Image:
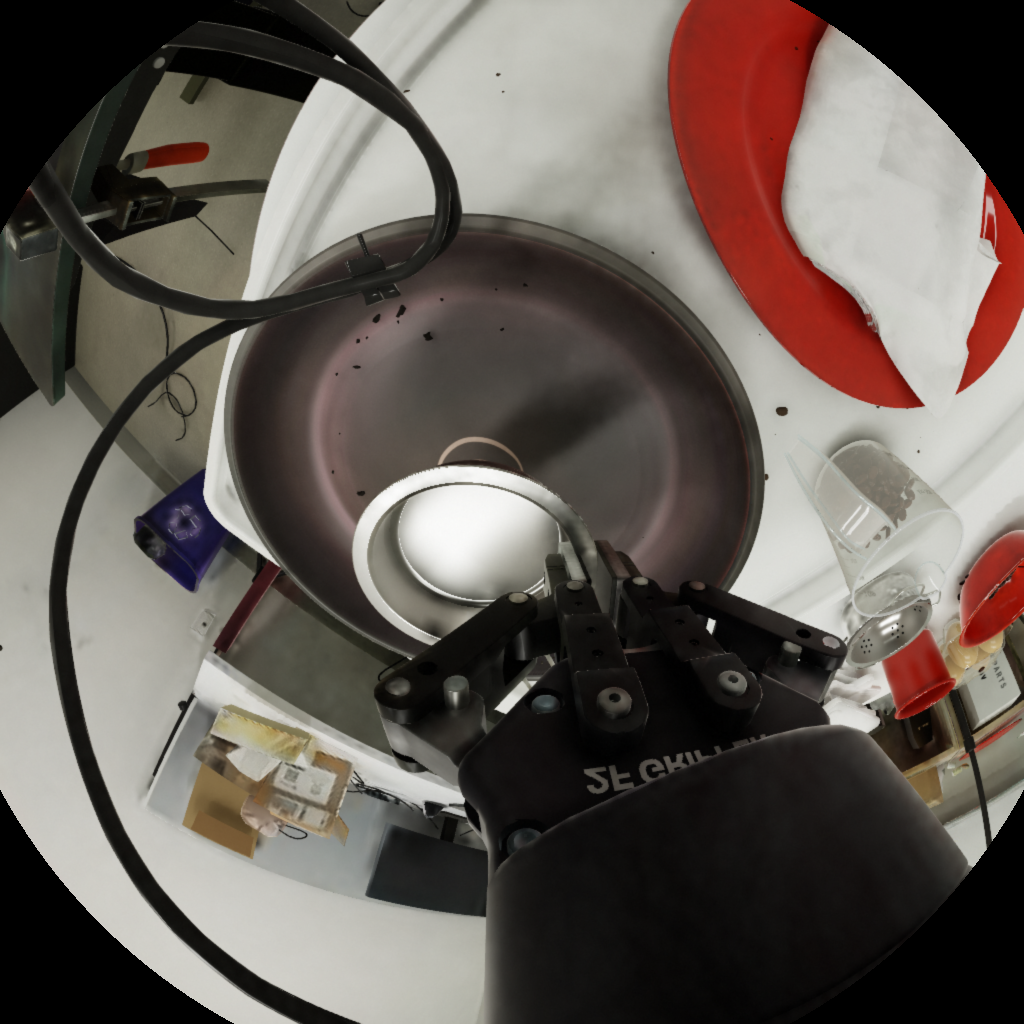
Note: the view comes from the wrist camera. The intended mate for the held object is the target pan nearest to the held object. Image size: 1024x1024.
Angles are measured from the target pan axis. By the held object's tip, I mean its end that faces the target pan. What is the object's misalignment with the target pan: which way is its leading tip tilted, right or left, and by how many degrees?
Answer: Left, 5 degrees
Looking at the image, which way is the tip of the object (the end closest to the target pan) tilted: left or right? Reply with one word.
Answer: left
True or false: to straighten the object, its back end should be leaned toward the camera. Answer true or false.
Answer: false
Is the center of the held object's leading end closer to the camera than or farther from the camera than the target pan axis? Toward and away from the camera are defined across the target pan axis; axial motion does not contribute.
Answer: closer
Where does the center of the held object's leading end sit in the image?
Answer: (477, 541)
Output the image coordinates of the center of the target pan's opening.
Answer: (459, 541)
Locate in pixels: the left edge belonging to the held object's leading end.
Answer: (391, 516)
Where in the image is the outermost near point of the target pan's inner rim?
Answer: (564, 247)
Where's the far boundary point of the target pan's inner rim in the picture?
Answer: (422, 660)
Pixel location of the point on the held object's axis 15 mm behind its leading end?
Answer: (474, 563)
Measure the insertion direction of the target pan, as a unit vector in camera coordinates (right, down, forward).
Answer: [0.16, -0.63, 0.76]
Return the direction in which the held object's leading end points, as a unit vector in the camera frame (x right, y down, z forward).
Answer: [0.03, -0.54, 0.84]
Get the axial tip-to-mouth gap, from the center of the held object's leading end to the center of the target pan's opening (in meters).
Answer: 0.0196
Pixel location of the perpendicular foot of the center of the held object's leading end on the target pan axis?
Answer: (449, 568)
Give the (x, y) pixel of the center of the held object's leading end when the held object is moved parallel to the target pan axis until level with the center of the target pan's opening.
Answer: (486, 514)
